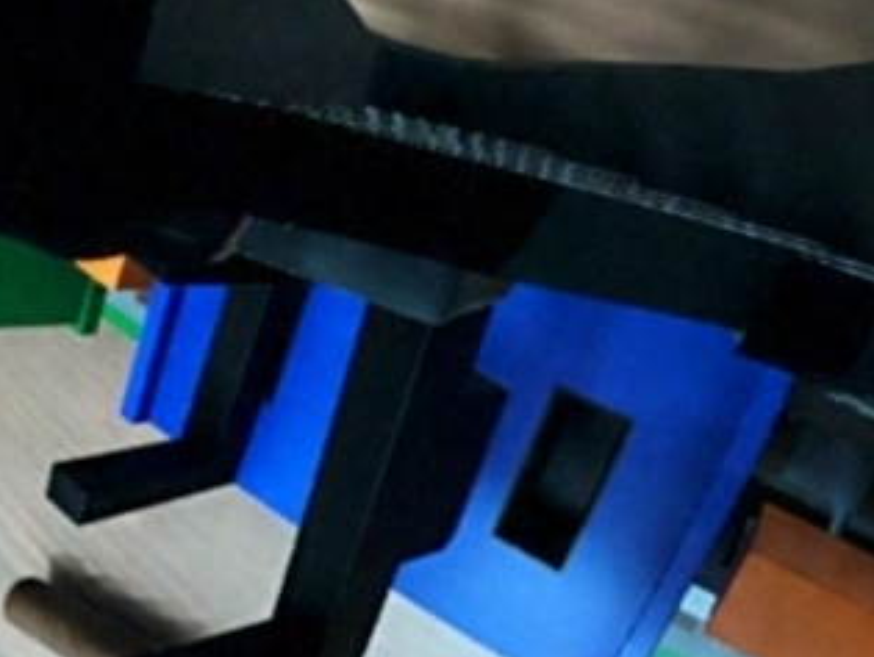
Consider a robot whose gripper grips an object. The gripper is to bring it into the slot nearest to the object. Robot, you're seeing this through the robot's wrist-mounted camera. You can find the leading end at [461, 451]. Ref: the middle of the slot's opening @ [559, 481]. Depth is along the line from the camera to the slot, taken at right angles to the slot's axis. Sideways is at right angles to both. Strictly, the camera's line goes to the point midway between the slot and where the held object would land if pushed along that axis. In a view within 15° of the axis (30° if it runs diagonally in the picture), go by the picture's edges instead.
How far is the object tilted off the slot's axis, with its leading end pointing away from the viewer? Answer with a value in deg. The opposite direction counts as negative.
-12
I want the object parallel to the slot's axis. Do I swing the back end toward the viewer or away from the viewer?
toward
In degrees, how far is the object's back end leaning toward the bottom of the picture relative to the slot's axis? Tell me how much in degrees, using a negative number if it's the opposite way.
-8
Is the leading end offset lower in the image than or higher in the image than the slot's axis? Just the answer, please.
higher
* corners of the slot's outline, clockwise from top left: [559, 392], [625, 424], [557, 566], [497, 532]
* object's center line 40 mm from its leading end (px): [121, 520]
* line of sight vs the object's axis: 41°
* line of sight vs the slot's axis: 22°
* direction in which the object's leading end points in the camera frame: [0.73, 0.02, 0.68]
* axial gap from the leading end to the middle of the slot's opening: 24 mm
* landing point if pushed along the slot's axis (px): [536, 418]
